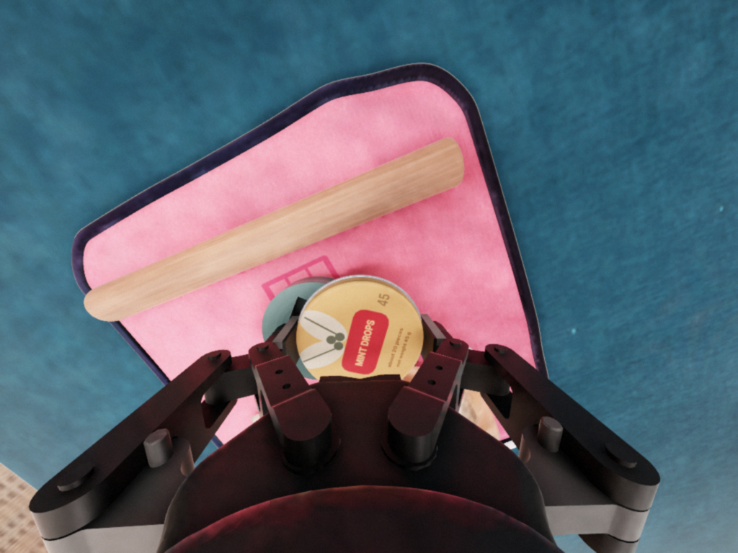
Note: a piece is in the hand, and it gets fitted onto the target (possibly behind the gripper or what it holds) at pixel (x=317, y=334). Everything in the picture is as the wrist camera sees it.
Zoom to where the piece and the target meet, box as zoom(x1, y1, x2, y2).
zoom(220, 140, 530, 450)
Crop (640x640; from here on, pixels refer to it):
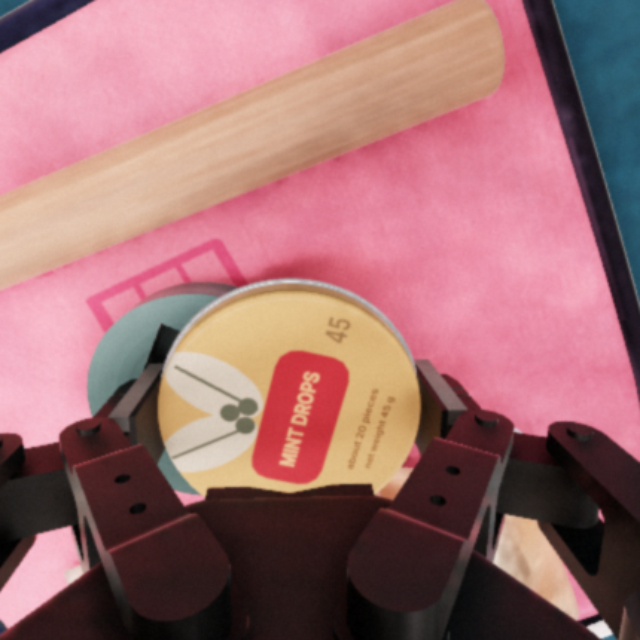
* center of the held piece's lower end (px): (290, 401)
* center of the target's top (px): (201, 402)
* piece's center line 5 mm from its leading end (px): (290, 410)
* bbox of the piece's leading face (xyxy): [160, 278, 418, 507]
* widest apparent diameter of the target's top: 230 px
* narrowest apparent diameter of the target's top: 197 px
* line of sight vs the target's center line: 34 deg
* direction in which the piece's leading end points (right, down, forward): [-0.04, -0.27, 0.96]
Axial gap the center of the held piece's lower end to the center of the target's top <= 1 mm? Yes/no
no
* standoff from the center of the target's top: 7.0 mm
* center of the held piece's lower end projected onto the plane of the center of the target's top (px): (291, 389)
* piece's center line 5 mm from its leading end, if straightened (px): (289, 410)
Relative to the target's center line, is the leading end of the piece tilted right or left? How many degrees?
3 deg left
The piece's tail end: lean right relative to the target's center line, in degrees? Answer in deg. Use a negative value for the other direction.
3
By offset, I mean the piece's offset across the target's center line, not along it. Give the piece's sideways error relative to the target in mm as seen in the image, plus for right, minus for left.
+26.7 mm
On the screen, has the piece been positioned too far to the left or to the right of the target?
It has been positioned too far to the right.
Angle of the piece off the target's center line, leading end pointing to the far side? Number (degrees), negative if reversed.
2
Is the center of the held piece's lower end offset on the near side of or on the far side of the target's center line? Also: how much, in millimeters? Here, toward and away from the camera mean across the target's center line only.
12.7 mm to the near side
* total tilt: 3 deg
